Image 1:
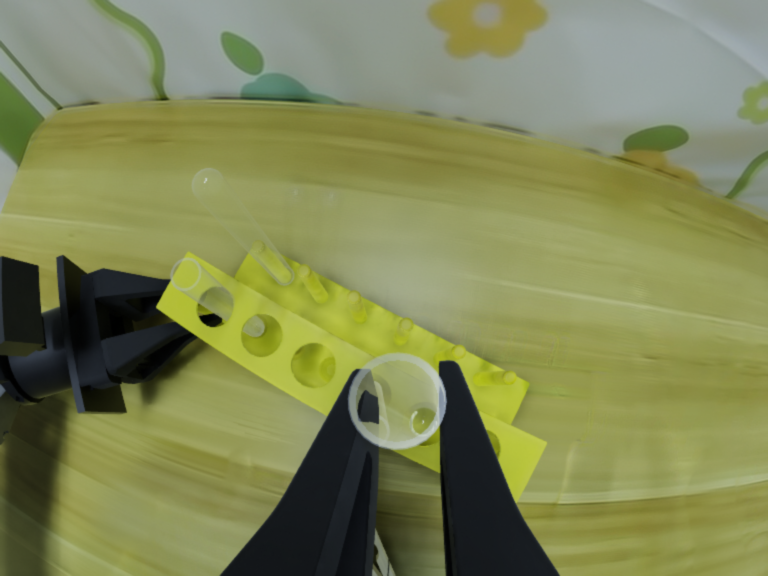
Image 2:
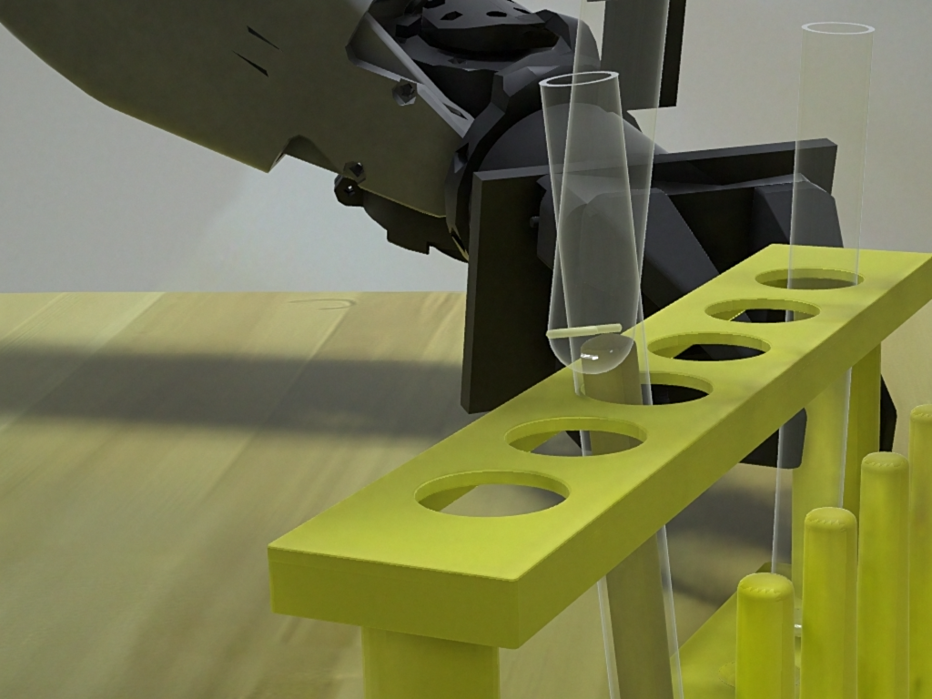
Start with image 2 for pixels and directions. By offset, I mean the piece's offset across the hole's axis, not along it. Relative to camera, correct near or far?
Near

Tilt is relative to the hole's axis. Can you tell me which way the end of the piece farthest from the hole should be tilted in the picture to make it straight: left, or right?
Left

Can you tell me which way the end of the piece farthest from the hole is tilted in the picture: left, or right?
Right

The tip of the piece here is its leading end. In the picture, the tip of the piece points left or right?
left

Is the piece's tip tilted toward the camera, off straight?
Yes.

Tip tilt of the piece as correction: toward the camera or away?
As correction, the tip should be tilted 8.7° away from the camera.

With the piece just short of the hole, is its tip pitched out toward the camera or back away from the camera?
Out toward the camera

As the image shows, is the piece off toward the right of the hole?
Yes

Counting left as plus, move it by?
1.9 mm
